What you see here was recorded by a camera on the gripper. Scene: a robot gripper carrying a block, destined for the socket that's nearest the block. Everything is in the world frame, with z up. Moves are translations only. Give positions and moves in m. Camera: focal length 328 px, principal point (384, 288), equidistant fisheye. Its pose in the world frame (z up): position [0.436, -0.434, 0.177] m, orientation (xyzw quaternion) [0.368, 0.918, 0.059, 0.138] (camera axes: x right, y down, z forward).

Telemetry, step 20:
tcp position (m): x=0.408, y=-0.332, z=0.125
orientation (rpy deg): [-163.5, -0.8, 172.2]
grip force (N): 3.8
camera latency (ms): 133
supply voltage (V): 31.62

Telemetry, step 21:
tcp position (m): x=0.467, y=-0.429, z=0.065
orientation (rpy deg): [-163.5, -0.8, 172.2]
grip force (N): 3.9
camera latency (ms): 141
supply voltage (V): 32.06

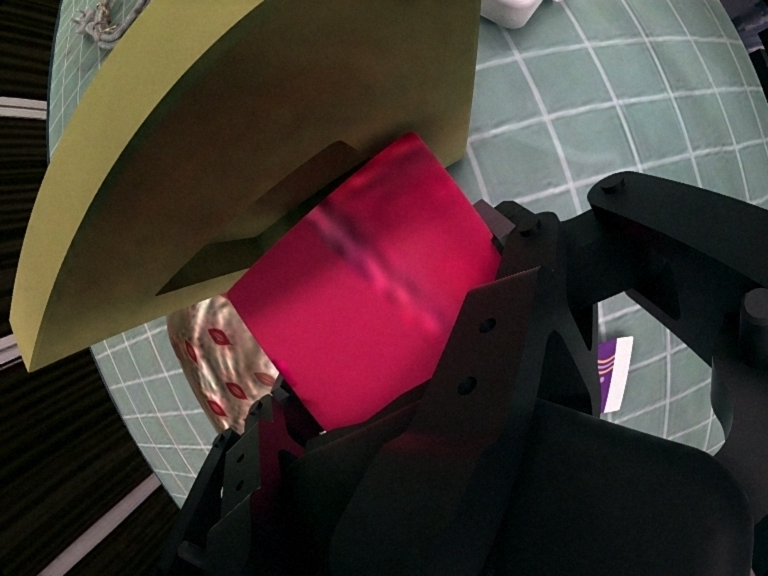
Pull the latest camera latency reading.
141 ms
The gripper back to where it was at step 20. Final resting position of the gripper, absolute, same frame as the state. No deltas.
x=0.408, y=-0.332, z=0.125
